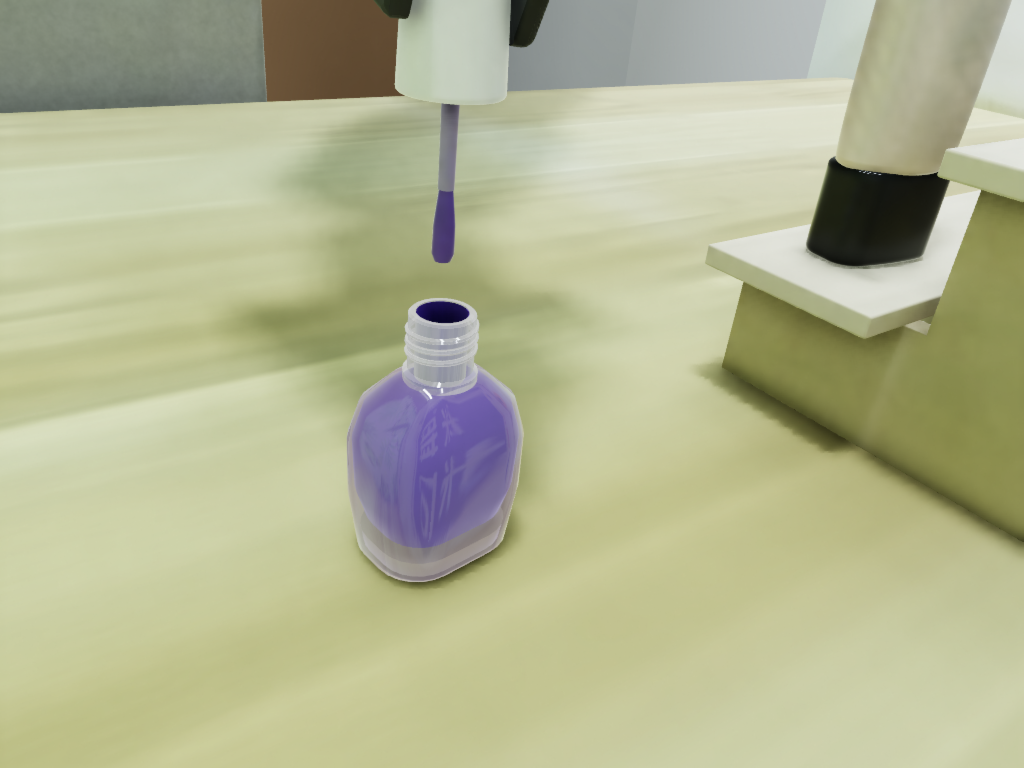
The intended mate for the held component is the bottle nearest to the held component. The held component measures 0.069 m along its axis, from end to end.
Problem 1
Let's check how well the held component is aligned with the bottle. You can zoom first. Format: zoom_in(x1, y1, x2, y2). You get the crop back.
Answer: zoom_in(260, 70, 590, 400)
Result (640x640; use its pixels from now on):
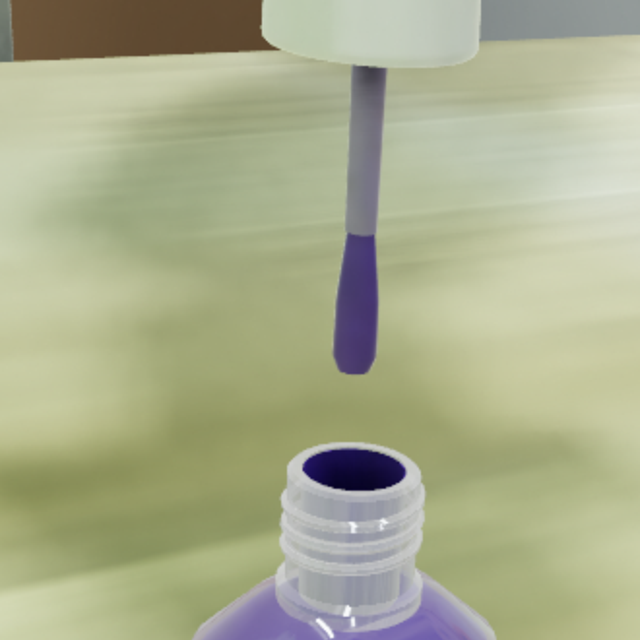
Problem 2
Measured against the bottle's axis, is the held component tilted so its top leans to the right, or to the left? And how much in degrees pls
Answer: 0.3 degrees right
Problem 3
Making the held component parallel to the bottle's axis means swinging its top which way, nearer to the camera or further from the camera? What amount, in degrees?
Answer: 0.5 degrees nearer
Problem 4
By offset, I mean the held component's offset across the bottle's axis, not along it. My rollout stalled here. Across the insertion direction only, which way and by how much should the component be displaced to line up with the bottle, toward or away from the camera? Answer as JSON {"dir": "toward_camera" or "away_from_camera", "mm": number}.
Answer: {"dir": "toward_camera", "mm": 2.9}
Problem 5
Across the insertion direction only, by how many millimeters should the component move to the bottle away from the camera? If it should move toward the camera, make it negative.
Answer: -2.9 mm
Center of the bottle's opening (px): [354, 468]
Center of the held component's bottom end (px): [353, 369]
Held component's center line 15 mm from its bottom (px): [362, 201]
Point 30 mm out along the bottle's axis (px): [371, 128]
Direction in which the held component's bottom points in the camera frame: [-0.09, 0.87, 0.49]
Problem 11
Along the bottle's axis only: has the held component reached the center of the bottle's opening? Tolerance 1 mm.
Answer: No
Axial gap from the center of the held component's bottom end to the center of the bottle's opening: 8.2 mm
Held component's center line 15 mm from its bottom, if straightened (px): [361, 201]
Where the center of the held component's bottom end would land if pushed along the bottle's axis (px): [349, 454]
